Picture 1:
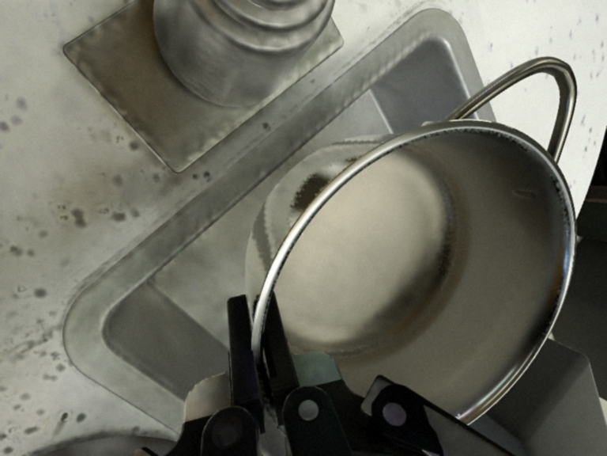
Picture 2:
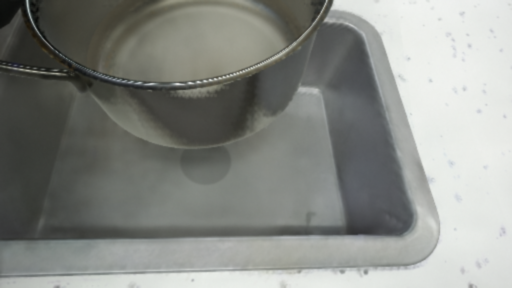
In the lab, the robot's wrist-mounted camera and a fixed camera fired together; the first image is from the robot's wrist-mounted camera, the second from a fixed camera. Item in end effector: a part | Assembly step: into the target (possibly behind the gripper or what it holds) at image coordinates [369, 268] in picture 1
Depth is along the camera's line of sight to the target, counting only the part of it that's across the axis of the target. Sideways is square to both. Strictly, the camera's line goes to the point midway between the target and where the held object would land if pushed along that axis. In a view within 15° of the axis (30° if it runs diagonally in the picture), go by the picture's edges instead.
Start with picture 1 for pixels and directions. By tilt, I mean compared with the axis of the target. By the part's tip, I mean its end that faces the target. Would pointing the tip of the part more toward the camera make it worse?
No
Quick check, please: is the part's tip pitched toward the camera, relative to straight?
No
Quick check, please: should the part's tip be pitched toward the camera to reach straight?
Yes
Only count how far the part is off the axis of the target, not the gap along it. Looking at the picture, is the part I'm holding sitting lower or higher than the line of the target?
higher
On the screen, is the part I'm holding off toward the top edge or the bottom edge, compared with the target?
top
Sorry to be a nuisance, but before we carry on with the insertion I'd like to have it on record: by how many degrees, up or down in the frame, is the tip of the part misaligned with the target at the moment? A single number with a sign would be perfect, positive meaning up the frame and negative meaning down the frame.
+8°
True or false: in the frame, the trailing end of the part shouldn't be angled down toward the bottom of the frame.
True
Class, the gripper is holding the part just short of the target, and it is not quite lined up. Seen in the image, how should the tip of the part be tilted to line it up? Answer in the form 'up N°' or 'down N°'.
down 8°
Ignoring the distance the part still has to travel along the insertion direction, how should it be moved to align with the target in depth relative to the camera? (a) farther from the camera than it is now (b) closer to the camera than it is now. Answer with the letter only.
a
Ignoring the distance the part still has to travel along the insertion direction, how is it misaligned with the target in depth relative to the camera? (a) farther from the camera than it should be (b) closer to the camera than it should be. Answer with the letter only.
b
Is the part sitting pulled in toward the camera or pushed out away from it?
Pulled in toward the camera, 20 mm.
